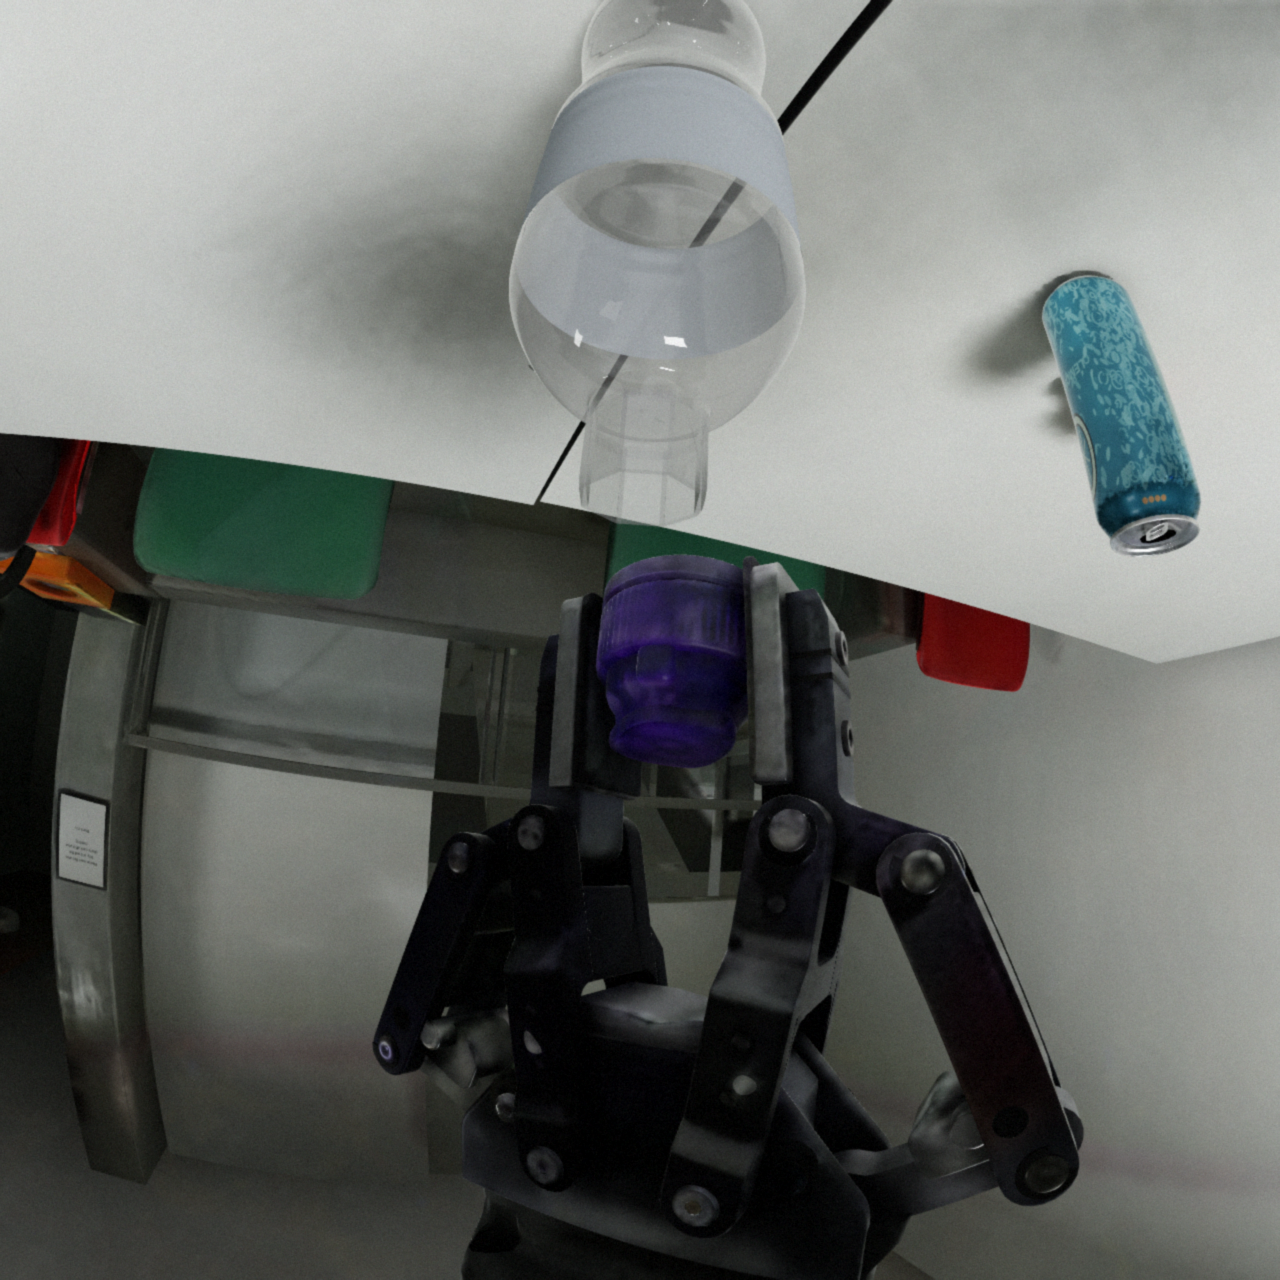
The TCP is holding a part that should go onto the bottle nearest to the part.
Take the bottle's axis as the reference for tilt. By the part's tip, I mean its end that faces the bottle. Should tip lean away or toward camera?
toward
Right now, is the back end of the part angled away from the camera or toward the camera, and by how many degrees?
Toward the camera, 14.6 degrees
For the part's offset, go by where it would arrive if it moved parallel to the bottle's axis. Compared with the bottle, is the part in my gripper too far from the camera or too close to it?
It's too close to the camera.
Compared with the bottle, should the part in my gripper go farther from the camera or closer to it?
It should go farther from the camera.
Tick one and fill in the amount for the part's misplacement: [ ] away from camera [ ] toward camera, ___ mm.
Toward camera, 1 mm
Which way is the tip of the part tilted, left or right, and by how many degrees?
Right, 2.6 degrees
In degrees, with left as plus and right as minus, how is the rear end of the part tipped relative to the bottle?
+2.6°
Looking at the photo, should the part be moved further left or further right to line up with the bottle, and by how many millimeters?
Further left, 10 mm
